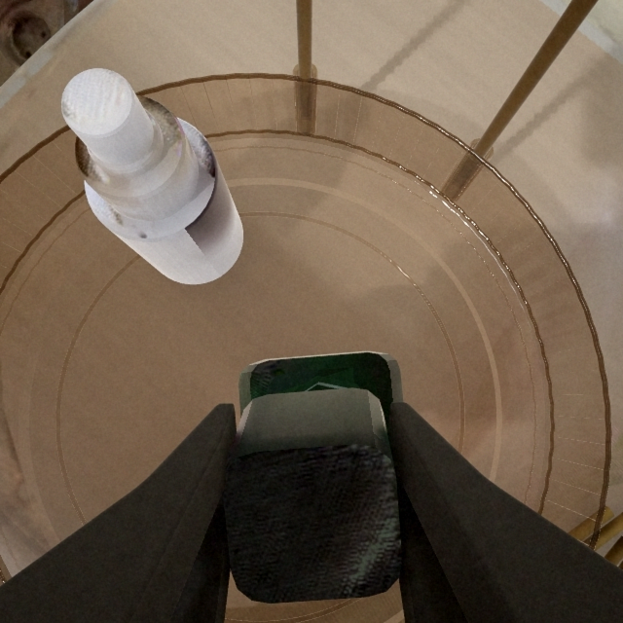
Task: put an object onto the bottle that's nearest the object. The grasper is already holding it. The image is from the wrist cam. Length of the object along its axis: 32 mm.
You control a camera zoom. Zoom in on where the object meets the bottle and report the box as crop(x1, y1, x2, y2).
crop(180, 280, 440, 540)
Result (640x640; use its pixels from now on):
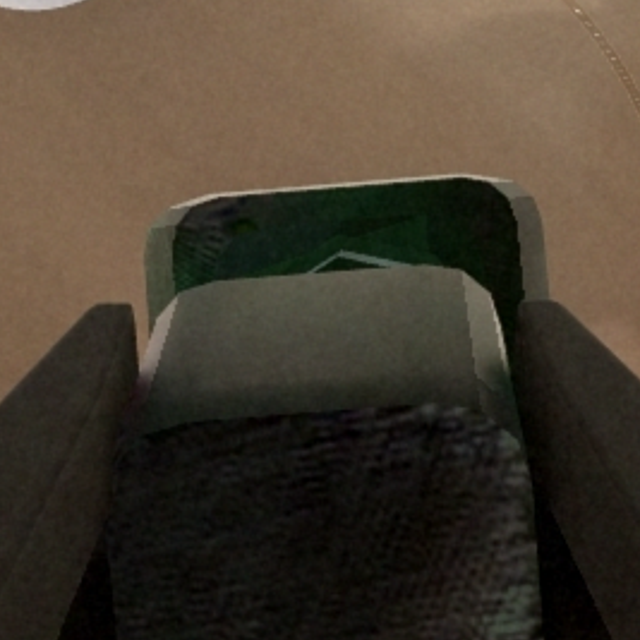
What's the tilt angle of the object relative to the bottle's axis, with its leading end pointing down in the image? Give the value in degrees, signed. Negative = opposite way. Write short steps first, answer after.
Leading end at (333, 434)
30 mm back along its center line: (326, 589)
If it were straight, that would be at (337, 478)
The difference has a component of 113.1 px down in the image
At about 15.34 px/mm, that's 113.1 / 15.34 = 7.4 mm
Its rear end leans asin(7.4 / 30) = 14° that way, so its leading end points up in the image
=> -14
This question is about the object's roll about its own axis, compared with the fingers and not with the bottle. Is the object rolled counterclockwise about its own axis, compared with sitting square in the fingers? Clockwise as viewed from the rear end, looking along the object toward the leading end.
yes
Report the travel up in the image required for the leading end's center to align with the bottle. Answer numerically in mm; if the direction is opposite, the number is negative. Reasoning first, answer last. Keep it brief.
Leading end at (333, 434), bottle at (362, 363)
Gap along the axis ≈ 6.5 mm
Pushed straight on, it lands at (333, 427)
Its miss has a component of 64.0 px down in the image
Scale that way ≈ 11.17 px/mm
Offset = 64.0 / 11.17 = 5.7 mm
=> 5.7
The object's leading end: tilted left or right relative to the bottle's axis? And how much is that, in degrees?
1 deg right
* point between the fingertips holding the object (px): (325, 364)
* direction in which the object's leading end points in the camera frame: [0.02, -0.11, 0.99]
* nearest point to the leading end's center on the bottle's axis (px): (365, 367)
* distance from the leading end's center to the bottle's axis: 6.3 mm
